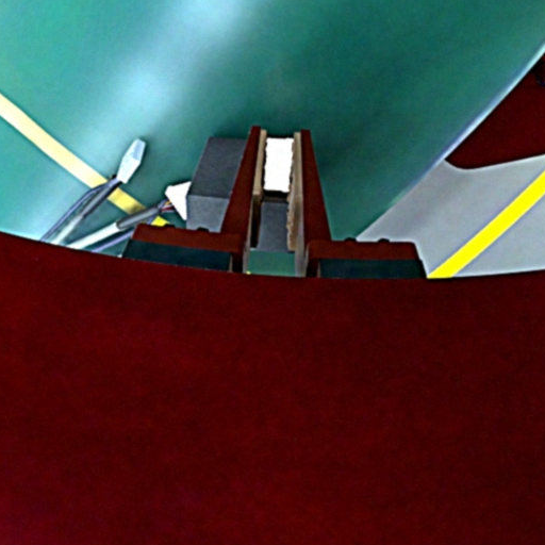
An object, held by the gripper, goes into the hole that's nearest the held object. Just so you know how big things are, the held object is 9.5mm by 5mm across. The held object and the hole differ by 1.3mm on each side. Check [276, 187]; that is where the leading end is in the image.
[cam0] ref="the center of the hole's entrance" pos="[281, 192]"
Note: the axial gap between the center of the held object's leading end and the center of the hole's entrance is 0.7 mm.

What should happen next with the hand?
Tilt the object's tail end 4 degrees farther from the camera, pivoting on its leading end. Move the object 2 mm right and 2 mm closer to the camera. Then guide it straight in.
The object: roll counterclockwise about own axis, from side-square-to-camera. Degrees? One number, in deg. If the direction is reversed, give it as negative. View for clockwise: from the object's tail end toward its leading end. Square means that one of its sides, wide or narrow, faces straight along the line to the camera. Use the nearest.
2
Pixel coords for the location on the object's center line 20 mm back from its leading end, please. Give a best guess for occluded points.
[279, 142]
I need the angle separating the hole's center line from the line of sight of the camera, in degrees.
57 degrees
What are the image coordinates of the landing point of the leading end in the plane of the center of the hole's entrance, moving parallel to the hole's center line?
[275, 188]
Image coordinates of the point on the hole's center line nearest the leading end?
[281, 190]
